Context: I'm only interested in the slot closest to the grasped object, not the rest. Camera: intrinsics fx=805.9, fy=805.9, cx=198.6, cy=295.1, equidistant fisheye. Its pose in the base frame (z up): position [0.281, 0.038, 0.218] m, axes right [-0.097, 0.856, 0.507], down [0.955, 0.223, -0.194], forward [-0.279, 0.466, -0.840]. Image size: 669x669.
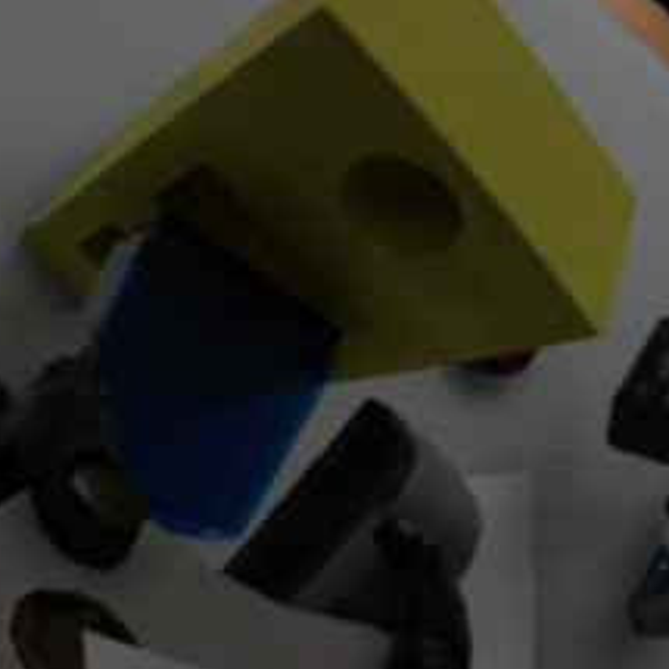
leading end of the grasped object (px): (241, 273)
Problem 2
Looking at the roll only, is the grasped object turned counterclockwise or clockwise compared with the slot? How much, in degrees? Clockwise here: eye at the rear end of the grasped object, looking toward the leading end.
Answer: counterclockwise, 2°
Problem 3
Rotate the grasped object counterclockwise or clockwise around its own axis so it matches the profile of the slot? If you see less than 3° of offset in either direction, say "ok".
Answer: ok
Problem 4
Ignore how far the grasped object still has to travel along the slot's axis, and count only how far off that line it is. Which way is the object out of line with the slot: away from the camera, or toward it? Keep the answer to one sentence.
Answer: It is out of line toward the camera.
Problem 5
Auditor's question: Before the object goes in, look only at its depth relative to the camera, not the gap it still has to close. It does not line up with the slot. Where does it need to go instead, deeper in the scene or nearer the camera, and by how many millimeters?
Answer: Deeper in the scene, 3.0 mm
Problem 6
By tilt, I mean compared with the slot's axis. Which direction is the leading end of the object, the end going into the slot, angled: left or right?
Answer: left
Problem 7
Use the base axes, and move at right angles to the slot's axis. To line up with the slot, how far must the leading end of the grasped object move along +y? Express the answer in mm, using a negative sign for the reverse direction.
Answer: 2.6
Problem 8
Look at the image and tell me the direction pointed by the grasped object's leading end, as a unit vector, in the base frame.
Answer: [-0.93, 0.32, 0.16]
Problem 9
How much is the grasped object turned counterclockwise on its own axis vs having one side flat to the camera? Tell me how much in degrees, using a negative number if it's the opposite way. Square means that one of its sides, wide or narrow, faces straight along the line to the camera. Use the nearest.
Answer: -21
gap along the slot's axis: 6.7 mm
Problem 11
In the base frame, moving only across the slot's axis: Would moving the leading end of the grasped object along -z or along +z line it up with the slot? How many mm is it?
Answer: -z, 2.1 mm
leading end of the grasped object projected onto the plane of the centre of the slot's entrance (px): (256, 251)
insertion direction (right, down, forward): [0.49, -0.74, 0.47]
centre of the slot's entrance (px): (260, 262)
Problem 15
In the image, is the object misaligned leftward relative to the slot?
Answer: Yes
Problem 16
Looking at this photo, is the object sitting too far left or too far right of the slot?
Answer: It's sitting too far left.
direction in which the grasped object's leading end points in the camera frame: [0.45, -0.85, 0.28]
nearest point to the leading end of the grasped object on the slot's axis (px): (246, 284)
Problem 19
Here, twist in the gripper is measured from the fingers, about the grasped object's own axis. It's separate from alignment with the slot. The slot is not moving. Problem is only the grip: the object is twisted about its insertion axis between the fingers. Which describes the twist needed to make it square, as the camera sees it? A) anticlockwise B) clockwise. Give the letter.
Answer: A
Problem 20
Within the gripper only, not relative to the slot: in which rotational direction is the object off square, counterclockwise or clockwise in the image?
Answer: Clockwise
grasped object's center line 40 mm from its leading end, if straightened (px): (142, 427)
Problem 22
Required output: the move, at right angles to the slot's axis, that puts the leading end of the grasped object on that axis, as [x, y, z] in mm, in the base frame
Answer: [1.4, 2.6, -2.1]
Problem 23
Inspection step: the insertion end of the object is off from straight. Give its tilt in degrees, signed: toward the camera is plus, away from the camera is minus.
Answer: 12°
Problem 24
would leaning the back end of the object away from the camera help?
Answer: no
